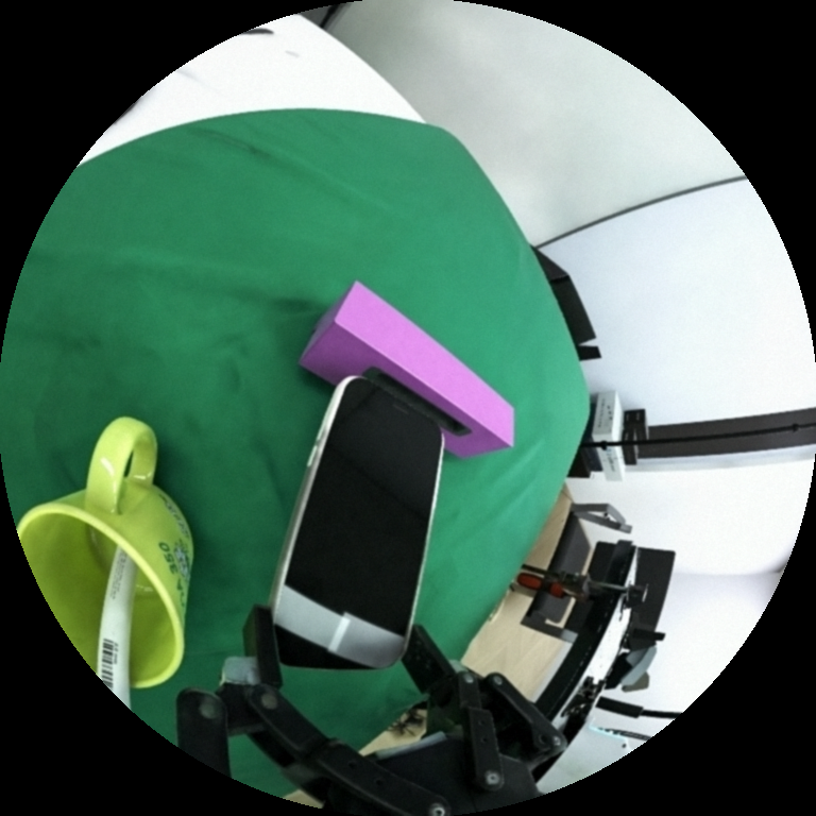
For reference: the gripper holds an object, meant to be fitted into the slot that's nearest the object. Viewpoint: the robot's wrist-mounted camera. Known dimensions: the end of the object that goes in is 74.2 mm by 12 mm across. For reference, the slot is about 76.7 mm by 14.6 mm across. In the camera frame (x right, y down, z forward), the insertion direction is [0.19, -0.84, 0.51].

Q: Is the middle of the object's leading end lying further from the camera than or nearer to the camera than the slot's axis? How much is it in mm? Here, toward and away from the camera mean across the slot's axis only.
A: nearer, 15.2 mm
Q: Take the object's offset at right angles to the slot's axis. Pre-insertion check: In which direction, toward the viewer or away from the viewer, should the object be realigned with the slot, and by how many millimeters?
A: Away from the viewer, 15.2 mm
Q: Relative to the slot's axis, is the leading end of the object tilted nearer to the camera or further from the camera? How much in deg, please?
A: 0 degrees
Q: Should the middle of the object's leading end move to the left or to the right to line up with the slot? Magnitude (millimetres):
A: right, 15.4 mm
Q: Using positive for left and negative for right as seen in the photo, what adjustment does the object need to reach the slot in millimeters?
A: -15.4 mm
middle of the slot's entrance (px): (422, 406)
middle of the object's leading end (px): (397, 401)
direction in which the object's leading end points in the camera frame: [0.19, -0.84, 0.52]
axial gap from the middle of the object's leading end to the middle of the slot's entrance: 9.8 mm
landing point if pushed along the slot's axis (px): (401, 388)
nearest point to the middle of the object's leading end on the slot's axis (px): (419, 419)
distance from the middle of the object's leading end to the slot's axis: 21.6 mm
